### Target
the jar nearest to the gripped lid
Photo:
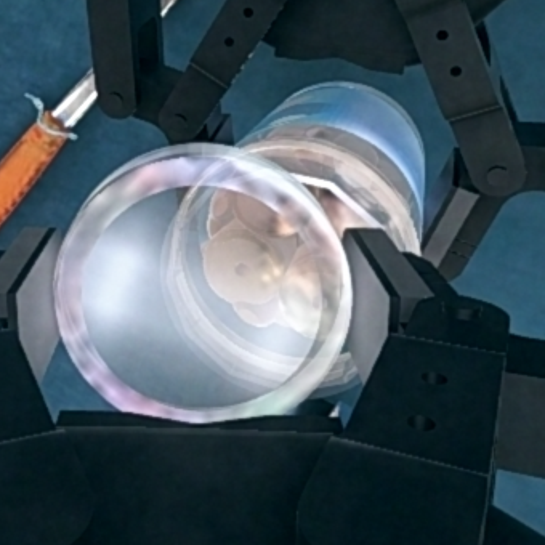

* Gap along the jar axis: 11 mm
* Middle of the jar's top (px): [274, 284]
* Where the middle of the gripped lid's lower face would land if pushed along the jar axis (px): [214, 261]

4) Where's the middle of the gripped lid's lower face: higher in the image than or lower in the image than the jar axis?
Higher

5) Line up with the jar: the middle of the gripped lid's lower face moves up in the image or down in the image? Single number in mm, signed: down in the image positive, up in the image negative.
3
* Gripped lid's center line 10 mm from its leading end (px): [199, 299]
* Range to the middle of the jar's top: 16.2 cm

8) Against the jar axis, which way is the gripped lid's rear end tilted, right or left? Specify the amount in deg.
15 deg right

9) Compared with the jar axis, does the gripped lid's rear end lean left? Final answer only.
No
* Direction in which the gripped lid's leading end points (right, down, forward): [0.10, -0.20, 0.97]
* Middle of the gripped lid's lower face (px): [200, 280]
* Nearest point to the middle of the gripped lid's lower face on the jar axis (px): [263, 305]
